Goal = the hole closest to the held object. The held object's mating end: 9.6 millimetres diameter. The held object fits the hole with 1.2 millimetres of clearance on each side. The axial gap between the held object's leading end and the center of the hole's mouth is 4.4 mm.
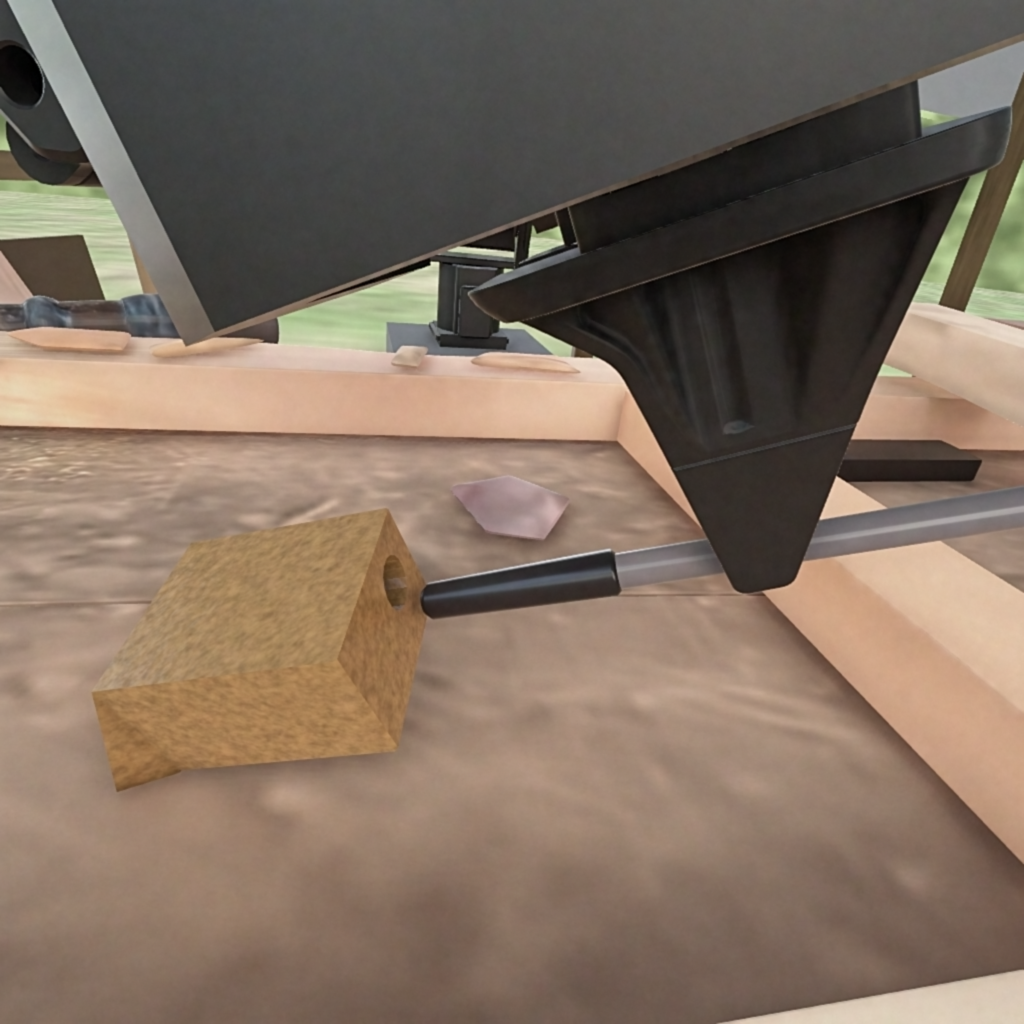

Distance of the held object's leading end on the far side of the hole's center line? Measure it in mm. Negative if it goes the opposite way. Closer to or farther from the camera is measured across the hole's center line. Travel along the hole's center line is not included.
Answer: +5.0
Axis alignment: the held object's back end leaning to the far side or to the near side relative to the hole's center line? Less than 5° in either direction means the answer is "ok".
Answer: ok
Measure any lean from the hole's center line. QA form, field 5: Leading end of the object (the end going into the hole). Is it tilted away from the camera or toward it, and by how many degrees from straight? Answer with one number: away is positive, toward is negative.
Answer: 1.5°
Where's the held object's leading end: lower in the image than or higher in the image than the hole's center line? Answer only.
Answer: lower
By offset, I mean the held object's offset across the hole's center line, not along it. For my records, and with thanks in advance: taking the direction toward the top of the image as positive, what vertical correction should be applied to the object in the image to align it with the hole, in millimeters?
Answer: +5.3 mm
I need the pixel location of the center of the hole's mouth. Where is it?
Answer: (395, 582)
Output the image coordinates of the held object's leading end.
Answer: (425, 602)
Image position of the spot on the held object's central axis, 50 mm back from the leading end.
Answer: (650, 566)
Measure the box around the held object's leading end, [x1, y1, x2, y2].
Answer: [417, 583, 433, 620]
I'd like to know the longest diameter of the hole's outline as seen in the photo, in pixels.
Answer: 55 px
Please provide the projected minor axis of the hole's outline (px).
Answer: 23 px
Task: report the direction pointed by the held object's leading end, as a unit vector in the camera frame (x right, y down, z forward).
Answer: [-0.95, 0.18, 0.24]
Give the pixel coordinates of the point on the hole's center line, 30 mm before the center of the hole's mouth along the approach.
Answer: (528, 562)
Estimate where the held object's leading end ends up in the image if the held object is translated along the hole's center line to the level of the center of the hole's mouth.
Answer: (407, 604)
